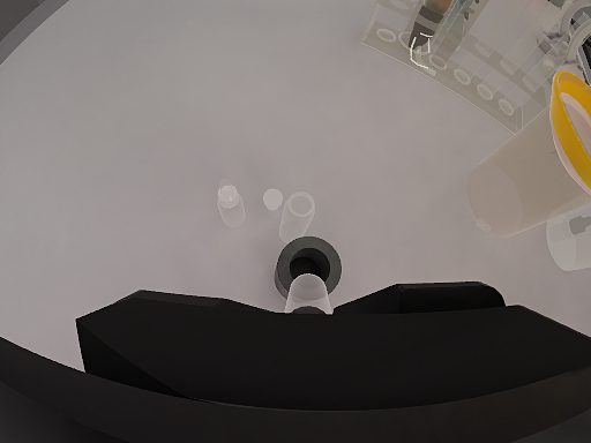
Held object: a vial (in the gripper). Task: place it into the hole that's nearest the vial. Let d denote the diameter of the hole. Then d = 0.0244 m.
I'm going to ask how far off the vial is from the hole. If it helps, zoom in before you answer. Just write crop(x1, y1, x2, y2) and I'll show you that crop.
crop(230, 220, 370, 360)
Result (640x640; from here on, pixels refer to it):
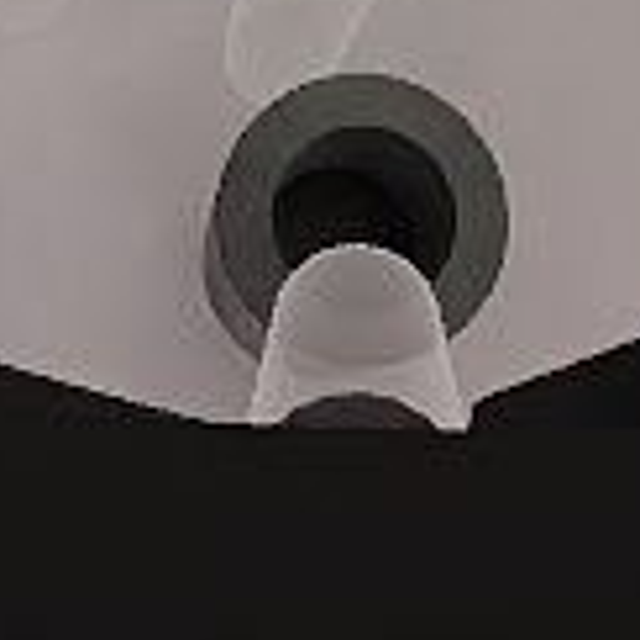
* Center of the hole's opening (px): [365, 217]
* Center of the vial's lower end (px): [356, 323]
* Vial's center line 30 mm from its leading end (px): [355, 398]
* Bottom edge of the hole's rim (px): [366, 311]
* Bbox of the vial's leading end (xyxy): [274, 243, 438, 401]
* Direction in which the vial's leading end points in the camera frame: [0.04, -0.03, 1.00]
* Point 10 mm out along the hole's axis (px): [377, 205]
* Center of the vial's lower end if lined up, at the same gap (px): [369, 213]
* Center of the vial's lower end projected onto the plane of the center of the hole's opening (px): [352, 325]
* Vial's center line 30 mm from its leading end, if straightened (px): [398, 304]
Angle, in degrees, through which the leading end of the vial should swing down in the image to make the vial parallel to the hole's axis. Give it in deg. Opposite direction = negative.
19
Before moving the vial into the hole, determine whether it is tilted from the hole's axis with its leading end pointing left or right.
Right
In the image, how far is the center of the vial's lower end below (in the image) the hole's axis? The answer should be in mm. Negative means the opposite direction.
14.1
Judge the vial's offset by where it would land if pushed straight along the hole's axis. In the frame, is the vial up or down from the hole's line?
It's down from the line in the frame.
